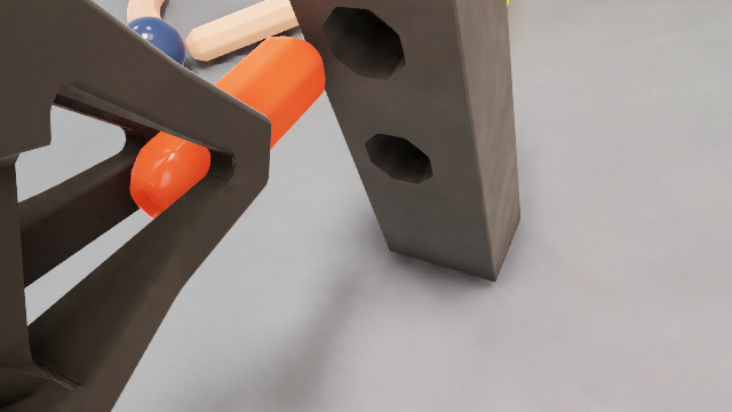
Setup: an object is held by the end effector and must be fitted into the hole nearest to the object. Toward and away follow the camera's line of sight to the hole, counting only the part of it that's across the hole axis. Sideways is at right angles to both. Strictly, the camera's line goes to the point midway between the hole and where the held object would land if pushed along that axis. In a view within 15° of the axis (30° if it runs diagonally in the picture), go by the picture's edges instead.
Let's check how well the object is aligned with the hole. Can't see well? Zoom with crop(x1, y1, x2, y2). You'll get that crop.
crop(70, 0, 460, 390)
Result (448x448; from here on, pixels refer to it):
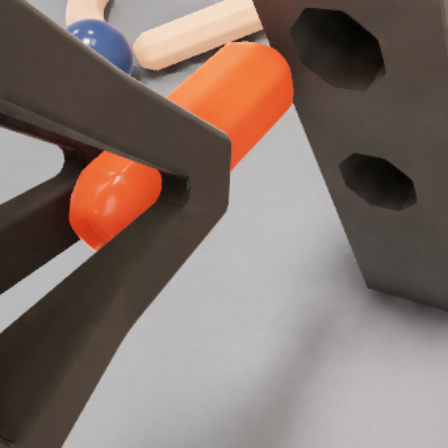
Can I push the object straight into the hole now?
No. Swing the object's rear end 7° right and 9° away from the camera, pivoting on its leading end. Move the object 9.7 mm right and 9.2 mm toward the camera. Then push it straight in.
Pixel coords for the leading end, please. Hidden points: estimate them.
(269, 67)
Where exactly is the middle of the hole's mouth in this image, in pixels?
(337, 51)
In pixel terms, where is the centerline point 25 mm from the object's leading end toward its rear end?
(200, 134)
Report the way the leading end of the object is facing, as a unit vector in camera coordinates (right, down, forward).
[0.46, -0.66, 0.60]
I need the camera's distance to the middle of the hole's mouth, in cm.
14.6 cm
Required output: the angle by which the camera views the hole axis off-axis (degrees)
50
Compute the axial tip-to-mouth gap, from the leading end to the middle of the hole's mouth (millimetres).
6.9
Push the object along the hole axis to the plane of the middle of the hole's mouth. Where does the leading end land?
(284, 46)
